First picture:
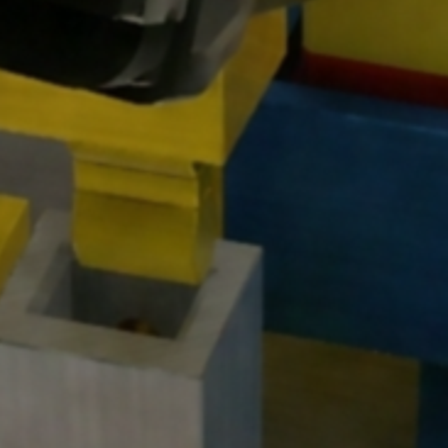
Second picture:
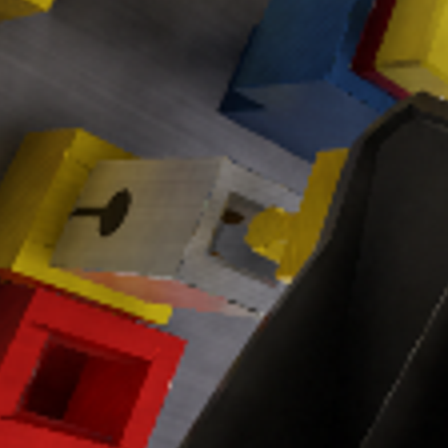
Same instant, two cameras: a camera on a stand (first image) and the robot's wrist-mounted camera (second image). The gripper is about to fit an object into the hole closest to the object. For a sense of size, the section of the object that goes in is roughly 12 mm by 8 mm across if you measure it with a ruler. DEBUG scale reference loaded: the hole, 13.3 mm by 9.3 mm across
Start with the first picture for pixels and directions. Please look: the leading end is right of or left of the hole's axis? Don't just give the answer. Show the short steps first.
Leading end at [146, 265], hole at [121, 290]
Gap along the axis ≈ 3.1 mm
Pushed straight in, it lands at [146, 290]
Its miss has a component of 24.9 px right
Scale that way ≈ 10.59 px/mm
Offset = 24.9 / 10.59 = 2.4 mm
Answer: right
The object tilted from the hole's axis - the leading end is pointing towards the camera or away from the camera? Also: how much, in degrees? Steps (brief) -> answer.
Leading end at [146, 265]
10 mm back along its center line: [143, 177]
If it were straight, that would be at [144, 180]
The difference has a component of 3.7 px away from the camera
At about 6.49 px/mm, that's 3.7 / 6.49 = 0.6 mm
Its back end leans asin(0.6 / 10) = 3° that way, so its leading end points towards the camera
Answer: 3° towards
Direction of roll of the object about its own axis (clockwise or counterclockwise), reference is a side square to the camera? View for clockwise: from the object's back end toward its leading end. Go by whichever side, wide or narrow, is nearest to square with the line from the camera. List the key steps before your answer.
Across its leading end, its midline runs from [85, 254] to [207, 275]
Square to the camera, that would run from [82, 266] to [209, 263]
So it's rolled about 19° clockwise
Answer: clockwise
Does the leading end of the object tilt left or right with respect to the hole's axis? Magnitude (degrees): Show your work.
Leading end at [146, 265]
10 mm back along its center line: [143, 177]
If it were straight, that would be at [144, 180]
The difference has a component of 1.5 px left
At about 10.82 px/mm, that's 1.5 / 10.82 = 0.1 mm
Its back end leans asin(0.1 / 10) = 1° that way, so its leading end points right
Answer: 1° right
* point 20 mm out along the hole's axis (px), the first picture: [118, 120]
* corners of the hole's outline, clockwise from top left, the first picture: [65, 244], [210, 271], [179, 337], [31, 310]
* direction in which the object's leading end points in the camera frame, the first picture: [-0.02, 0.80, 0.60]
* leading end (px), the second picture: [276, 242]
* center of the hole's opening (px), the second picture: [253, 240]
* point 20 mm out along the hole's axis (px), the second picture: [328, 245]
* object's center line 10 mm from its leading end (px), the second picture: [312, 240]
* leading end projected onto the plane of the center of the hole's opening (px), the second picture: [265, 241]
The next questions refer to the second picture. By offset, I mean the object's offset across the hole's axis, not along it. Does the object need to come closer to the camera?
Yes.
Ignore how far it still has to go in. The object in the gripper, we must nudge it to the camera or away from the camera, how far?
To the camera, 2.3 mm.
